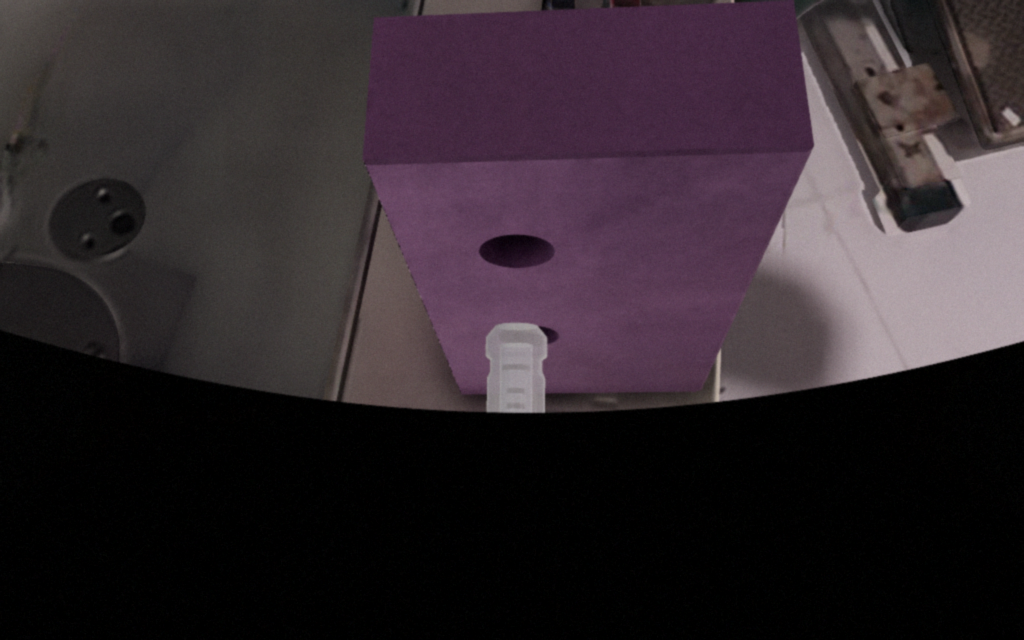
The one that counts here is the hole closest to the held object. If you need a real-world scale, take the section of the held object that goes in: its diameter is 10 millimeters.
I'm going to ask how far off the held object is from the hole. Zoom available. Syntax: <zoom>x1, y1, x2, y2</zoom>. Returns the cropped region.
<zoom>390, 180, 610, 400</zoom>
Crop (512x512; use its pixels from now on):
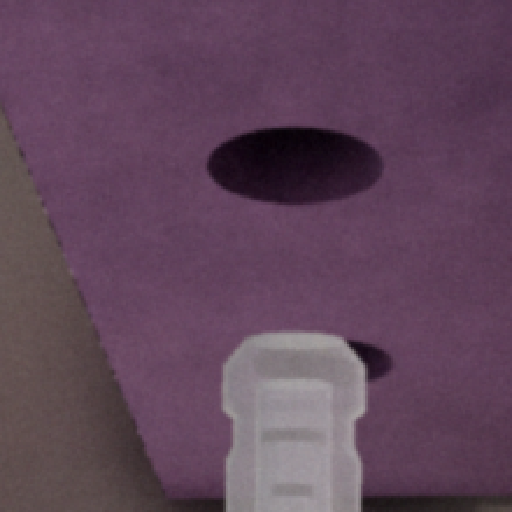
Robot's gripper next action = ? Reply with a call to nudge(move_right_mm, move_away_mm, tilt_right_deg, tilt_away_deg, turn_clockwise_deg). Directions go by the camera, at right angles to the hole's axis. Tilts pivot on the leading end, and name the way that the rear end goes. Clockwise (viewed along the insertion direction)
nudge(0.0, -6.3, 0, -11, 0)
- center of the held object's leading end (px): [295, 341]
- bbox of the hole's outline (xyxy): [207, 126, 383, 204]
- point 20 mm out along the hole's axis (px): [293, 442]
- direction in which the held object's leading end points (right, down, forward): [0.01, -0.98, 0.18]
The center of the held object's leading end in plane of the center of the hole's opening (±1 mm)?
no
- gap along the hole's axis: 1.0 cm
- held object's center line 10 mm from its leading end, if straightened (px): [294, 477]
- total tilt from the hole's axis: 11 degrees
